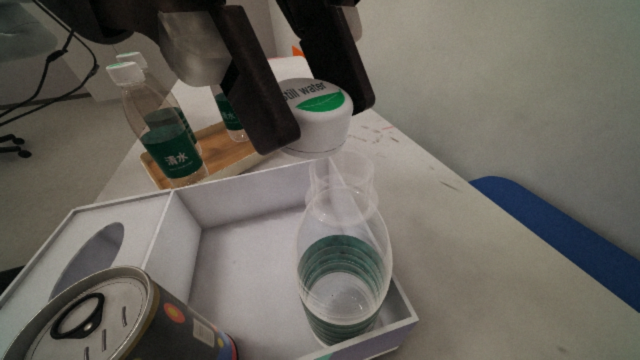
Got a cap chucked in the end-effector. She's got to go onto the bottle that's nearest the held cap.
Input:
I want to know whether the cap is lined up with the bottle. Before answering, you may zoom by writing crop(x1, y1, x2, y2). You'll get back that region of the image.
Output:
crop(220, 20, 440, 240)
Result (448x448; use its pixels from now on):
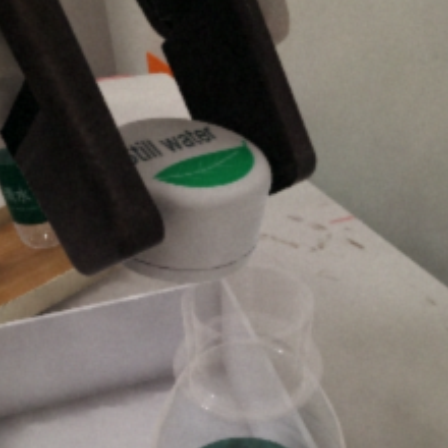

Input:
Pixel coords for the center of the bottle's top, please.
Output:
[247, 297]

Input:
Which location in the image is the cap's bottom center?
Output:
[178, 229]

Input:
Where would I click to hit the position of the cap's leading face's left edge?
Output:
[96, 221]

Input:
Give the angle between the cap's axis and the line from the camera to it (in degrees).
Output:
55 deg

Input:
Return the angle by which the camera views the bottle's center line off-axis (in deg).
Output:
52 deg

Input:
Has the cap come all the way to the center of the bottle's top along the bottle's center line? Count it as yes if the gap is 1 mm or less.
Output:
no

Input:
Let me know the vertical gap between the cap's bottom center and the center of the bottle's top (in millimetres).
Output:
8.2 mm

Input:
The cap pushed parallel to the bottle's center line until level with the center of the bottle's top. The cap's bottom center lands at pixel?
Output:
[182, 263]

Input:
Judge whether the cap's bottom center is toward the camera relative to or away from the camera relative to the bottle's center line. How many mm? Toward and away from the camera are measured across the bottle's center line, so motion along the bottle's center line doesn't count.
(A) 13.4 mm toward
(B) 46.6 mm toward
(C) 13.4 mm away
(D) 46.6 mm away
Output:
C

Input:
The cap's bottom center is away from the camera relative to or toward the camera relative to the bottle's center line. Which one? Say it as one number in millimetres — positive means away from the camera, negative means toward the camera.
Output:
13.4

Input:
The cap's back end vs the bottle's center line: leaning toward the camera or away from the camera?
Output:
toward

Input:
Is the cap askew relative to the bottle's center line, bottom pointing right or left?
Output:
left

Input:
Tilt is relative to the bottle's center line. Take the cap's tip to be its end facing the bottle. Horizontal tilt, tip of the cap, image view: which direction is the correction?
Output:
Right
